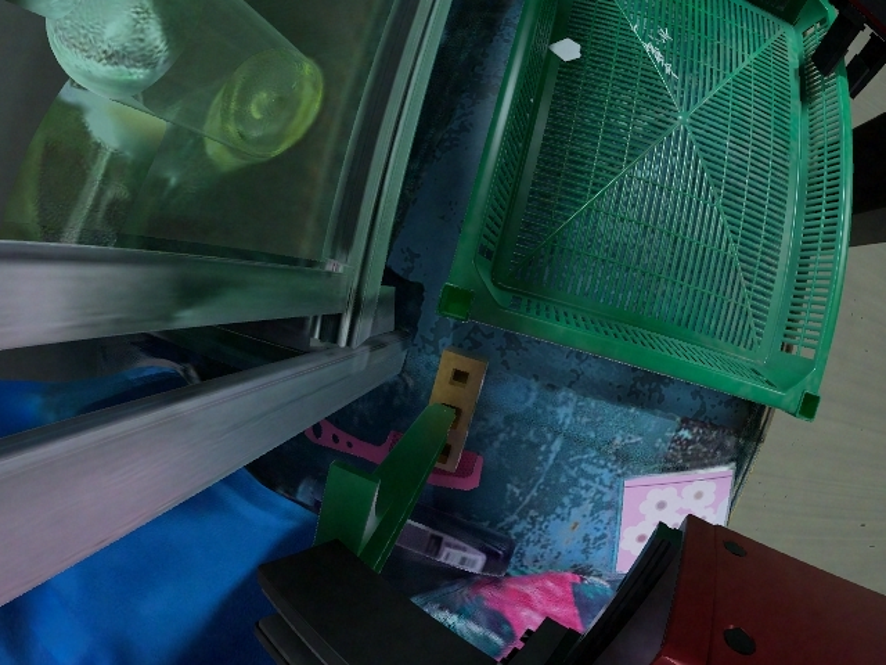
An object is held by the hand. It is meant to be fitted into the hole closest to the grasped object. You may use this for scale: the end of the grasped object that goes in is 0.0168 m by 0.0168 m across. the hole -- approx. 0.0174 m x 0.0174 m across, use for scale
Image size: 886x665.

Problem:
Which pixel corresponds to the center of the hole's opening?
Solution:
[448, 416]
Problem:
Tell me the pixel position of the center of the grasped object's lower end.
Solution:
[441, 415]
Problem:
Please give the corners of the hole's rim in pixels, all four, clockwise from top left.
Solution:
[440, 401], [462, 408], [456, 430], [434, 423]
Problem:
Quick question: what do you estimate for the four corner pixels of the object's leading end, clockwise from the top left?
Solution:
[434, 401], [456, 409], [449, 429], [427, 421]
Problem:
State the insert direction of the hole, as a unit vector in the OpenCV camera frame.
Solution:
[0.20, -0.08, 0.98]
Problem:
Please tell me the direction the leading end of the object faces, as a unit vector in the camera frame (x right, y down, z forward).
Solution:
[0.18, -0.10, 0.98]
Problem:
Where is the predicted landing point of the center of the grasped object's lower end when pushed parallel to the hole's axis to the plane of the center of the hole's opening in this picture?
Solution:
[443, 413]
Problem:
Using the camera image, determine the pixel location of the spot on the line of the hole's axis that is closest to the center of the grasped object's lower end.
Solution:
[446, 418]
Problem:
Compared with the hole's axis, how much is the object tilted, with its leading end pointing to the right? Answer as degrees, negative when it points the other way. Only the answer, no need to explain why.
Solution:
-0.8
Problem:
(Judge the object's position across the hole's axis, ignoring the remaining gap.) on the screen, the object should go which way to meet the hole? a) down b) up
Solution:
a
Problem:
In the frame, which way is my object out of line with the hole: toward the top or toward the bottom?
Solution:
top
